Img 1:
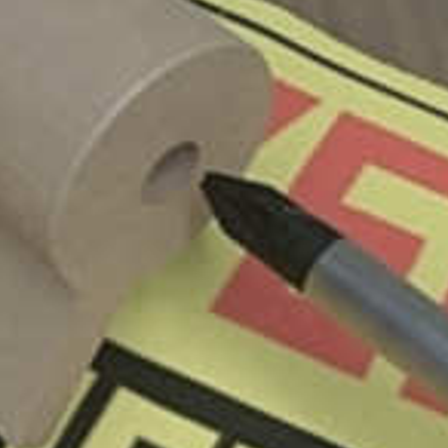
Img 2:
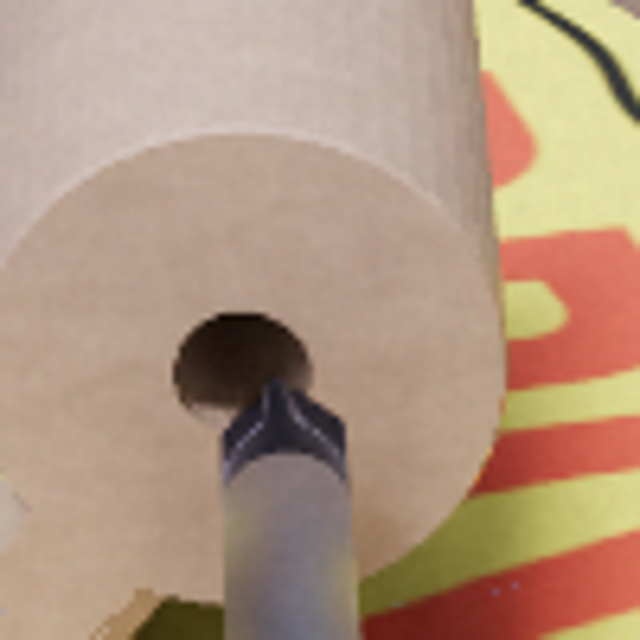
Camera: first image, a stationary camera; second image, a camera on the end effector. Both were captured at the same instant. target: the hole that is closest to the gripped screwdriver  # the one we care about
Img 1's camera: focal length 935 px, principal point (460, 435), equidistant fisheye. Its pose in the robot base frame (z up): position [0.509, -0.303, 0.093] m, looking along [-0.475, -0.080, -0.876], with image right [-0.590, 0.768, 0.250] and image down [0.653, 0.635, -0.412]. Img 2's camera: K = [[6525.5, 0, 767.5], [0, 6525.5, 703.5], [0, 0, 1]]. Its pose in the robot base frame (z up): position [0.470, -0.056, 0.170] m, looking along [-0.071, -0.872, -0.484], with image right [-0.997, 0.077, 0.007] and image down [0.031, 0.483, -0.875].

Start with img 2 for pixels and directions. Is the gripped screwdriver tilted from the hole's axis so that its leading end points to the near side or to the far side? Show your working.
If it were straight, the gripped screwdriver would be seen about 26° from end-on
It's seen about 23° from end-on
Its tail end leans 26 - 23 = 3° to the near side, so its leading end points to the far side
So: far side
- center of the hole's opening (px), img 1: (170, 174)
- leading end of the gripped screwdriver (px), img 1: (205, 178)
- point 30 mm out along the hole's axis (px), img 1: (438, 393)
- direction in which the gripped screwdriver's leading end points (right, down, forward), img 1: [-0.79, -0.61, 0.13]
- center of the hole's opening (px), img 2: (242, 373)
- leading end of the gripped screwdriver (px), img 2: (280, 393)
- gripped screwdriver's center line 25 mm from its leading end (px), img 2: (290, 610)
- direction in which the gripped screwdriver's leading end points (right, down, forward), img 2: [-0.08, -0.43, 0.90]
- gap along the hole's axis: 2.5 mm
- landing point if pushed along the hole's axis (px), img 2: (280, 371)
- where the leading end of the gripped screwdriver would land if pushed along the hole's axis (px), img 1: (186, 162)
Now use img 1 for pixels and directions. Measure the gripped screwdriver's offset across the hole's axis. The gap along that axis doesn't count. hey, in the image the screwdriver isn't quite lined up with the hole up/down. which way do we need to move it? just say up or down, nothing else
down
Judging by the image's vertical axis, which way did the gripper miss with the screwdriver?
Up
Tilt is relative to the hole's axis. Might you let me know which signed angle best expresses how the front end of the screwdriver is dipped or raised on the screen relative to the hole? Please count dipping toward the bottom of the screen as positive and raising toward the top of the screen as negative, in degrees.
+2°
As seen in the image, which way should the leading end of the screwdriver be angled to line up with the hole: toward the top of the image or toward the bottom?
top
